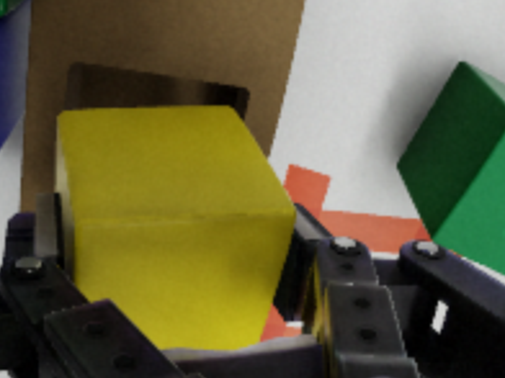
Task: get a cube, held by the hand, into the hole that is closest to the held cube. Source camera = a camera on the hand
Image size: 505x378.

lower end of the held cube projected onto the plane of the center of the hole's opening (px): [145, 155]

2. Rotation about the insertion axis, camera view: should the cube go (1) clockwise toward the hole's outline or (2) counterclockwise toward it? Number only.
1
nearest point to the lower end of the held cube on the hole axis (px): [141, 177]

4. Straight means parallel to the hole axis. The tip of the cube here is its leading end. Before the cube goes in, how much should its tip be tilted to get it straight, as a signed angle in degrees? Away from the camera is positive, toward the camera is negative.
+2°

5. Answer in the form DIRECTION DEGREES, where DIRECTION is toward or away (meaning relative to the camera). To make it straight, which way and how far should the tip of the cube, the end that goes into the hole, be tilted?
away 2
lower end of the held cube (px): [140, 179]

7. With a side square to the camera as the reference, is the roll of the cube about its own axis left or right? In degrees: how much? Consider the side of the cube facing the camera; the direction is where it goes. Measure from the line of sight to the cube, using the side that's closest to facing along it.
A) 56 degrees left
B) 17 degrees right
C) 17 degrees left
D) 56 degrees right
B

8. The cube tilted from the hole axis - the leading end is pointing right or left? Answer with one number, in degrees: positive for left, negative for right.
16

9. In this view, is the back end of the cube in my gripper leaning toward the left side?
No
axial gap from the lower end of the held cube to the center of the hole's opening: 14 mm
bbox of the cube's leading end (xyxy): [55, 103, 233, 246]

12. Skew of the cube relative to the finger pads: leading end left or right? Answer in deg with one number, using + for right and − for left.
0
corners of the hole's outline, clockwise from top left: [67, 59], [251, 89], [214, 238], [54, 208]
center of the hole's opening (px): [146, 154]
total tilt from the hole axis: 16 degrees
